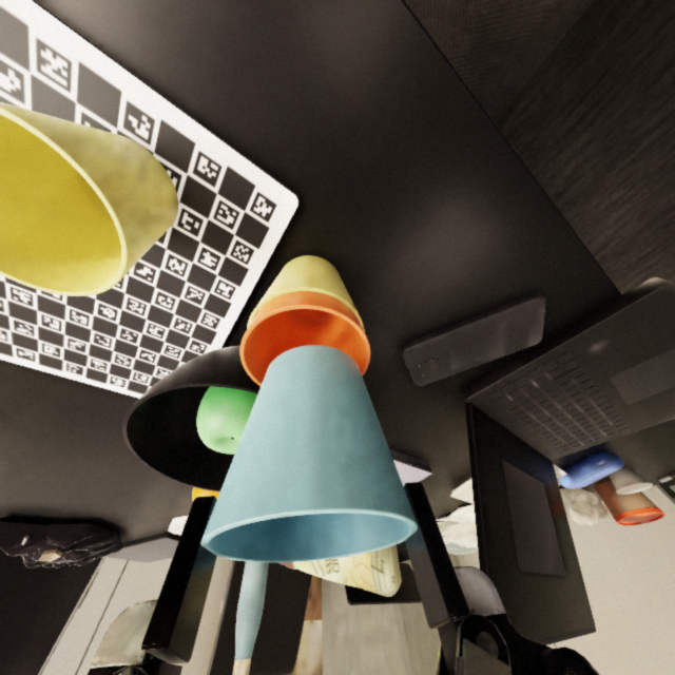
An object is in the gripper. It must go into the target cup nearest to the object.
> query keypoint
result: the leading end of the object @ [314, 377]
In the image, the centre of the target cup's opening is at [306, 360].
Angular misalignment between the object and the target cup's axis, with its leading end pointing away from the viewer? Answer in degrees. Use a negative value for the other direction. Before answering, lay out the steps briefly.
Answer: Leading end at [314, 377]
50 mm back along its center line: [314, 459]
If it were straight, that would be at [312, 458]
The difference has a component of 1.5 px away from the viewer
At about 1.01 px/mm, that's 1.5 / 1.01 = 1.5 mm
Its back end leans asin(1.5 / 50) = 2° that way, so its leading end points toward the viewer
=> -2
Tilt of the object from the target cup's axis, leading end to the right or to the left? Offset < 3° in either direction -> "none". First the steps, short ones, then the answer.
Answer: Leading end at [314, 377]
50 mm back along its center line: [314, 459]
If it were straight, that would be at [312, 458]
The difference has a component of 1.5 px to the right
At about 2.15 px/mm, that's 1.5 / 2.15 = 0.7 mm
Its back end leans asin(0.7 / 50) = 1° that way, so its leading end points to the left
=> none
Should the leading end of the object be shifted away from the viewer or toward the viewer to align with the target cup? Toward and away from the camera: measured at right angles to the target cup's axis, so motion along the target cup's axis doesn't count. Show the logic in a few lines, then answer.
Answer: Leading end at [314, 377], target cup at [306, 360]
Gap along the axis ≈ 3.6 mm
Pushed straight in, it lands at [314, 373]
Its miss has a component of 12.6 px away from the viewer
Scale that way ≈ 1.14 px/mm
Offset = 12.6 / 1.14 = 11.1 mm
=> Toward
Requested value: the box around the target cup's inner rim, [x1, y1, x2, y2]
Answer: [244, 310, 366, 397]
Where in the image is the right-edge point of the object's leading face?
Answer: [359, 377]
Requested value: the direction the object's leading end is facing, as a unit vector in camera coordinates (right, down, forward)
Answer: [-0.07, -0.65, 0.76]
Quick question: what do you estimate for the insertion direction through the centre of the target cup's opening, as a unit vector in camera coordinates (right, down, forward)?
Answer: [-0.06, -0.62, 0.78]
